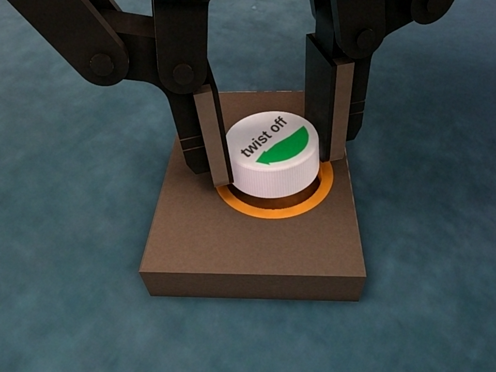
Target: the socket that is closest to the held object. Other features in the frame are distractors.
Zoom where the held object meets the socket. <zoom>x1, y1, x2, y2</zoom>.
<zoom>190, 80, 400, 290</zoom>
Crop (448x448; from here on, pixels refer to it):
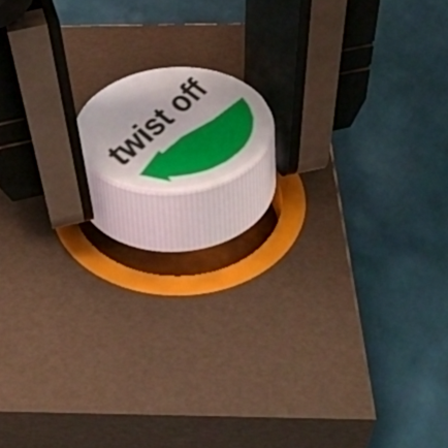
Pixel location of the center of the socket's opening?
x=177, y=195
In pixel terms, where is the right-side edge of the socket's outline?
x=281, y=194
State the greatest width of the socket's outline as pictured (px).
208 px
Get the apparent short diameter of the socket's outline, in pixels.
148 px
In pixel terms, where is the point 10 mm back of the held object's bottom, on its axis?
x=173, y=134
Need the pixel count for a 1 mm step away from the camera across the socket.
4.1
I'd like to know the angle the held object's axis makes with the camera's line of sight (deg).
48°
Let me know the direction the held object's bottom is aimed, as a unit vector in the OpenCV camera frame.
[0.09, 0.71, 0.70]
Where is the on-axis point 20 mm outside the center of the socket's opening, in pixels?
x=176, y=104
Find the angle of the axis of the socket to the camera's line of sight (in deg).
45°
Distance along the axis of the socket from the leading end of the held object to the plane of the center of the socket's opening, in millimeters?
3.5 mm
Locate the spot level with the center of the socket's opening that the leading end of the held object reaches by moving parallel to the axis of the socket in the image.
x=176, y=195
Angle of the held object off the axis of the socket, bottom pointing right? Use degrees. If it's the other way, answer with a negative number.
2
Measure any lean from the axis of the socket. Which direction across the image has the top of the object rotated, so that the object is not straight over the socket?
Left
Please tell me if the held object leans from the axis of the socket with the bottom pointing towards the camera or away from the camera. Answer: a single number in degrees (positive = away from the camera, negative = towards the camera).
-2
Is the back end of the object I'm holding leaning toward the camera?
No.
